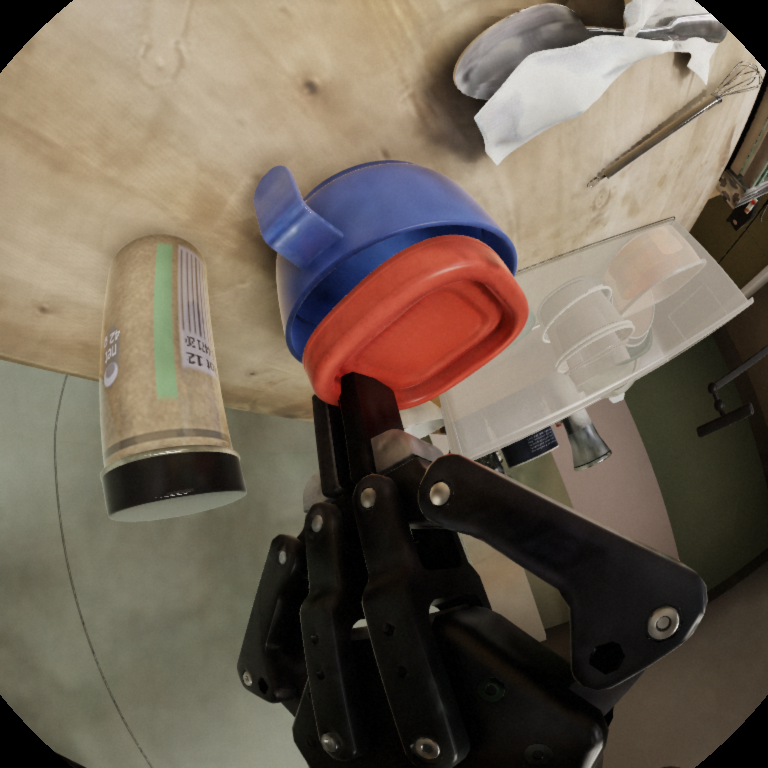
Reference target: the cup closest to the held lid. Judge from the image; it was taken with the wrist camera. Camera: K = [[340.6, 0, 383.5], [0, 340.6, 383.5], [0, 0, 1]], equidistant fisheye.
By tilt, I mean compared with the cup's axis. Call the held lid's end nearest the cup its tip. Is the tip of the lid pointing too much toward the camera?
No
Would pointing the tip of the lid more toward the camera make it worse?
No
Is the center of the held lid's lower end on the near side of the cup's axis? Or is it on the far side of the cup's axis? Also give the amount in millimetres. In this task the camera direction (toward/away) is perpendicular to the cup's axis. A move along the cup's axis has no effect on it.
31.2 mm to the near side
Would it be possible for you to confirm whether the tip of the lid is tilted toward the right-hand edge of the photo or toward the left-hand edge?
It is tilted toward the left-hand edge.
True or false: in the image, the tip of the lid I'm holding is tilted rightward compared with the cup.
False
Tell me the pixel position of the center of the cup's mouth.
[409, 314]
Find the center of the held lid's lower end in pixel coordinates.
[418, 334]
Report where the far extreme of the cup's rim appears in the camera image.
[426, 351]
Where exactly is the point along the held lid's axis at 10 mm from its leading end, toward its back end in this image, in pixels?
[431, 359]
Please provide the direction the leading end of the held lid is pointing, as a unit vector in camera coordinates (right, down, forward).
[-0.37, -0.83, 0.42]
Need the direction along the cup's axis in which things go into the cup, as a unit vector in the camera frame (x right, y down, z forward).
[-0.34, -0.89, 0.31]
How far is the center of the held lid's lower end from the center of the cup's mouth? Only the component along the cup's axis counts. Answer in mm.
24.4 mm
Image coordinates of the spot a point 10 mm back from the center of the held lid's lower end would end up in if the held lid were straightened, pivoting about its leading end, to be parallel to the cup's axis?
[430, 361]
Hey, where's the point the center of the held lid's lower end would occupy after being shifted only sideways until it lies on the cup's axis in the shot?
[431, 362]
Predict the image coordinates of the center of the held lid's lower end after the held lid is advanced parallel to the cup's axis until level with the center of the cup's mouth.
[391, 277]
